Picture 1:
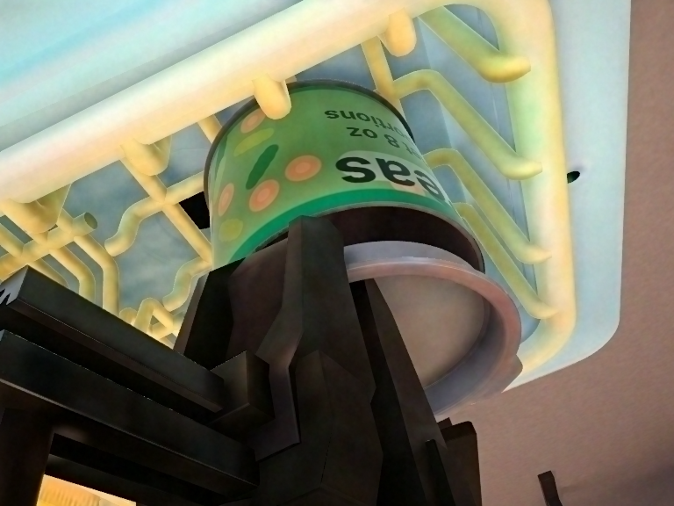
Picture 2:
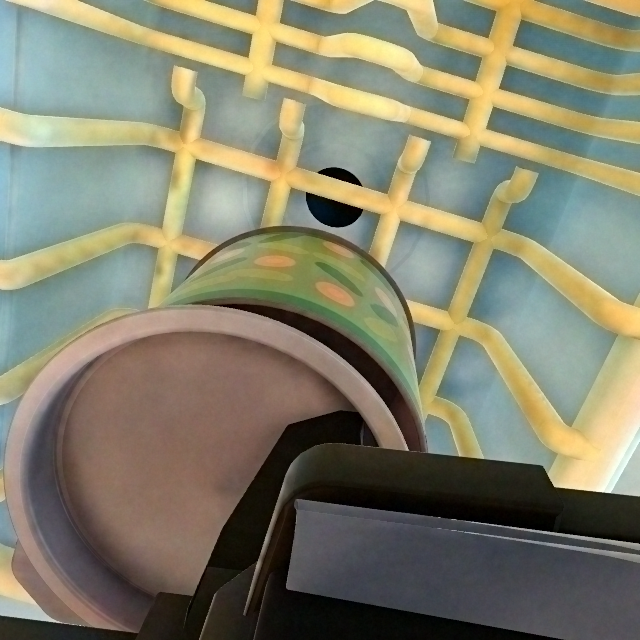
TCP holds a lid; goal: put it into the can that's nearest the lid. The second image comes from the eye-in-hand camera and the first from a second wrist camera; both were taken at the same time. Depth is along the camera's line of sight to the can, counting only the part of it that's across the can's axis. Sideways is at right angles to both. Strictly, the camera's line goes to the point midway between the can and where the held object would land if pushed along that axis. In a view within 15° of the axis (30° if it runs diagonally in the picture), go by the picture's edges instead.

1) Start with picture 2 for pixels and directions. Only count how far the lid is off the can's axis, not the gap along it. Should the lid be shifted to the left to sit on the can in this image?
No

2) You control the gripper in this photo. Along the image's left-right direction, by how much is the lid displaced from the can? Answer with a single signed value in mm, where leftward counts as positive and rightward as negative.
+4 mm

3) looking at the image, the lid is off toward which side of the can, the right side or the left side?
the left side

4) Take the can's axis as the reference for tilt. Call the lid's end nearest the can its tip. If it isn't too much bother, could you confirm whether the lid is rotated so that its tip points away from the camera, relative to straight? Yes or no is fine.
Yes

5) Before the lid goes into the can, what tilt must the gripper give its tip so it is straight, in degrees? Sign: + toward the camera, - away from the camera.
+4°
